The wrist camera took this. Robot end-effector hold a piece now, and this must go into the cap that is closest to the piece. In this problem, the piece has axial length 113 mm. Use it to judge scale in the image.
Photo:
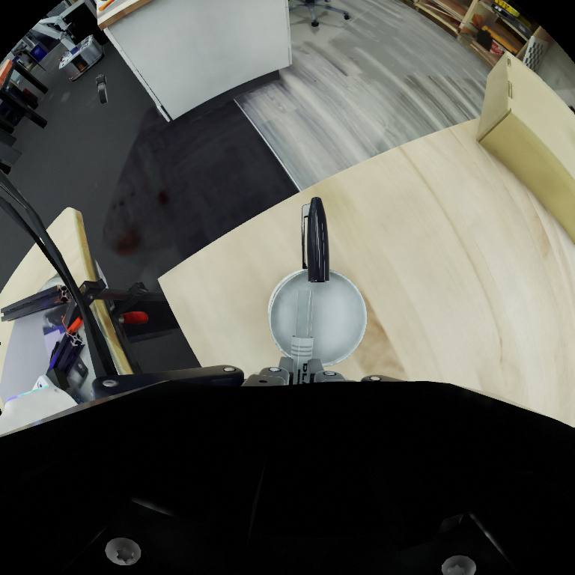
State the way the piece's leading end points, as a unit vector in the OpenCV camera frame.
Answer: [0.06, -1.00, 0.06]

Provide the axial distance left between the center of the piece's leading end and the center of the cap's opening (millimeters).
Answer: 5.1

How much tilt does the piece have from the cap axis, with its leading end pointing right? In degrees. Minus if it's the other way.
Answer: 4

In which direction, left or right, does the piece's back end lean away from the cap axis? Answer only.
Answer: Left

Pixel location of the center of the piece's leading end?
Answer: [305, 290]

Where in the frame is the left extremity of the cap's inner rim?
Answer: [309, 281]

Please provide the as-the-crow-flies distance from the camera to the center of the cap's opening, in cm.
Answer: 14.5 cm

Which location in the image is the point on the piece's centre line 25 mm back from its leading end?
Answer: [302, 334]

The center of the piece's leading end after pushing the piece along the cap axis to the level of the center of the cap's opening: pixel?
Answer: [305, 281]

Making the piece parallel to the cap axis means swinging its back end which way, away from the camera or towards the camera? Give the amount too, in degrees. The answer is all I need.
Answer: 1 degree away

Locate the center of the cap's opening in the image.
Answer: [318, 281]

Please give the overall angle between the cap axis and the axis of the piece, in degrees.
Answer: 4
